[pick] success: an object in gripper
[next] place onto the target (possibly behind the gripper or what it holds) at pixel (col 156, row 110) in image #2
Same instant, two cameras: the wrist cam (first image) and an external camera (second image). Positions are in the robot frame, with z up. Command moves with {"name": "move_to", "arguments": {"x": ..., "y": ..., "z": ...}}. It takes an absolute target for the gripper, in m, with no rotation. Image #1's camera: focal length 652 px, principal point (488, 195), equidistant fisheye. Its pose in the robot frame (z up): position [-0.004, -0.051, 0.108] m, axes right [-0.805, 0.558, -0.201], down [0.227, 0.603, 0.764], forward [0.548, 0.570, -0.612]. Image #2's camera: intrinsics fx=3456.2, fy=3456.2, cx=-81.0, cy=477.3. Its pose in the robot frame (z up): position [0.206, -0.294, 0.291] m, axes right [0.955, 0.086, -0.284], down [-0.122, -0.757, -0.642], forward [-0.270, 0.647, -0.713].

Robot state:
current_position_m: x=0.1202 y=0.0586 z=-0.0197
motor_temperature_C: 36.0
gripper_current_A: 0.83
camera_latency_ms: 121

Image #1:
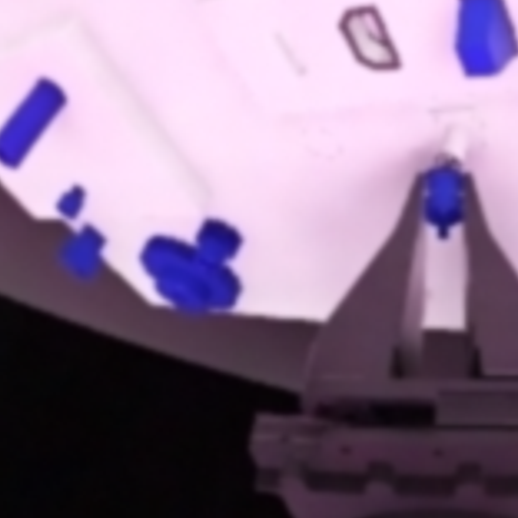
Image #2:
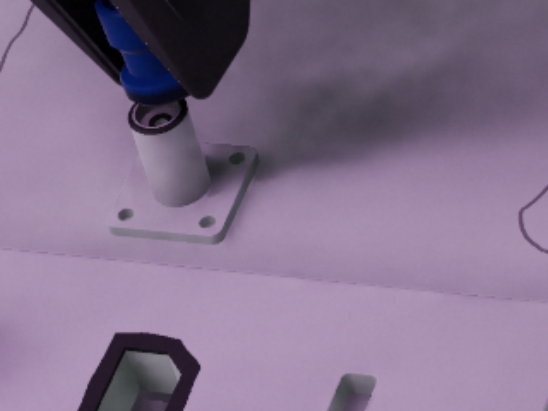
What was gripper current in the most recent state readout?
0.83 A

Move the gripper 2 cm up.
{"name": "move_to", "arguments": {"x": 0.1202, "y": 0.0586, "z": 0.0003}}
